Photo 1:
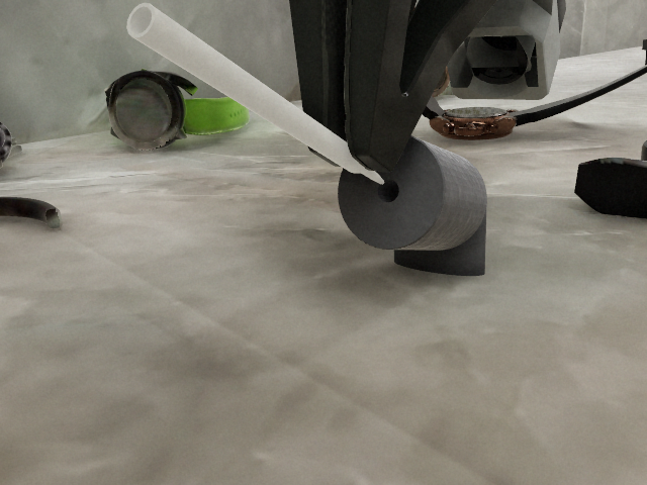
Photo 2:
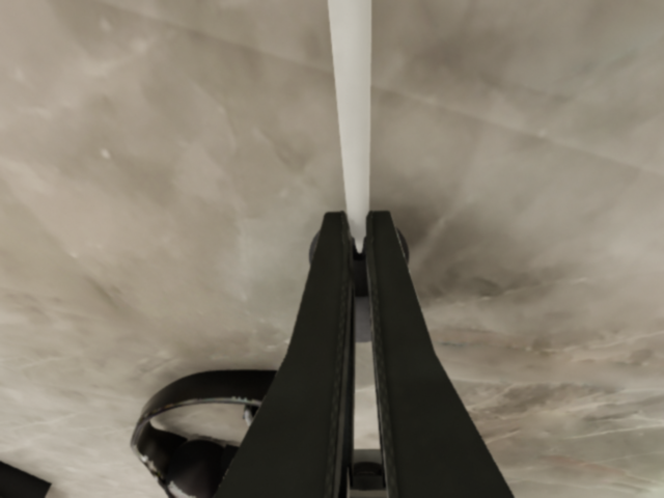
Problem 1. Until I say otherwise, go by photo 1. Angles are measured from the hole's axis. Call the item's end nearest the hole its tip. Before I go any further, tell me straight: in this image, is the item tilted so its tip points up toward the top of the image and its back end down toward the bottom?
No
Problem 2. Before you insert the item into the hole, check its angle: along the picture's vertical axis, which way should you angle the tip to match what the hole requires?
Up
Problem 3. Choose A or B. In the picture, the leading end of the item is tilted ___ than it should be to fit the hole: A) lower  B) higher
A
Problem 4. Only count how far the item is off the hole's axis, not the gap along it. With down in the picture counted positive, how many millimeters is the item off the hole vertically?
-2 mm
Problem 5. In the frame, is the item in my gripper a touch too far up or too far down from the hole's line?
up
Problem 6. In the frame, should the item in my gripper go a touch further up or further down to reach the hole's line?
down
